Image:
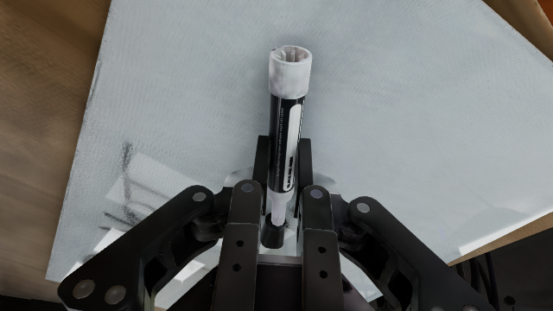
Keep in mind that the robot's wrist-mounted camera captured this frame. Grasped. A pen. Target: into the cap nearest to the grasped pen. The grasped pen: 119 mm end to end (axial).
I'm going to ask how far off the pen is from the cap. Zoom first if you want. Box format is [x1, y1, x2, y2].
[230, 190, 330, 290]
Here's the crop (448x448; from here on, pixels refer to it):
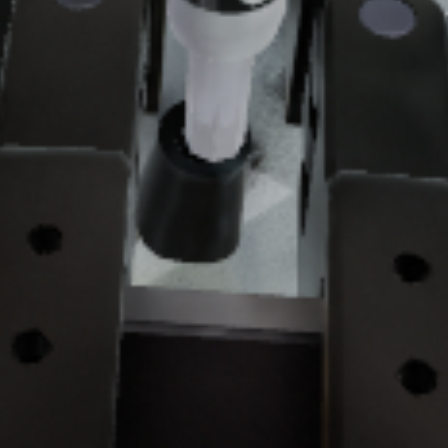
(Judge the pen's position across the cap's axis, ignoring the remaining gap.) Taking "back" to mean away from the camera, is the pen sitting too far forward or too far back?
too far forward
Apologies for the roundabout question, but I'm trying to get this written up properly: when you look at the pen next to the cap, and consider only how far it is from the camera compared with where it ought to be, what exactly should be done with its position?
Move it farther from the camera
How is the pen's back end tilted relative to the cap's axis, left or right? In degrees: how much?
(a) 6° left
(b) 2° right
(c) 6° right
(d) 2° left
a
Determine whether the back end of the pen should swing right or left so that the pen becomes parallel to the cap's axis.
Right
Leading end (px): [214, 137]
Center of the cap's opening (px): [205, 136]
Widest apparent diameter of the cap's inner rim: 63 px
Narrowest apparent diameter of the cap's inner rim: 52 px
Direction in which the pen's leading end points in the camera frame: [-0.04, 0.73, 0.68]
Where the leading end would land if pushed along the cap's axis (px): [204, 174]
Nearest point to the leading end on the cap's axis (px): [214, 98]
